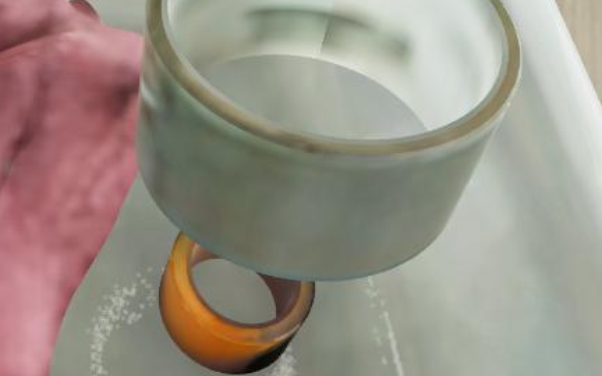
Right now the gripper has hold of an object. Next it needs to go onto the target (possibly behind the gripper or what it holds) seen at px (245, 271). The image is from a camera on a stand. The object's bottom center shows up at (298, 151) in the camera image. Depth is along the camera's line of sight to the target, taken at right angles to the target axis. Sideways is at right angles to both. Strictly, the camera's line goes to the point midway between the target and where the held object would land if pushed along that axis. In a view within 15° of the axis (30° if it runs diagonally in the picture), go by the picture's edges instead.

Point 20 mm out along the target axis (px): (262, 237)
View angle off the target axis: 32 deg
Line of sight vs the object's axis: 43 deg
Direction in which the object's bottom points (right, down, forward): [-0.11, 0.61, 0.79]
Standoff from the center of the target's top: 46.3 mm
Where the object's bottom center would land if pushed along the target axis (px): (255, 239)
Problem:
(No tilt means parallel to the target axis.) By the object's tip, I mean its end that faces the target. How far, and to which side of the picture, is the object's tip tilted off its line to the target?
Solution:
7° to the right
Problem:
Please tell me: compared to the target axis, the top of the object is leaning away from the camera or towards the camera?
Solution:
Away
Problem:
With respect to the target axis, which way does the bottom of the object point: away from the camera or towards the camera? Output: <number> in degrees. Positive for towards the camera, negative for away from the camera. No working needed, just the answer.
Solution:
3
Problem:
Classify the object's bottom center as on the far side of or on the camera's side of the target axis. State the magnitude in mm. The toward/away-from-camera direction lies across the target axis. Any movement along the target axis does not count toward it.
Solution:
Far side, 12.1 mm
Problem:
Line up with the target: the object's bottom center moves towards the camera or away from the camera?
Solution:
Towards
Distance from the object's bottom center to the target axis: 12.2 mm
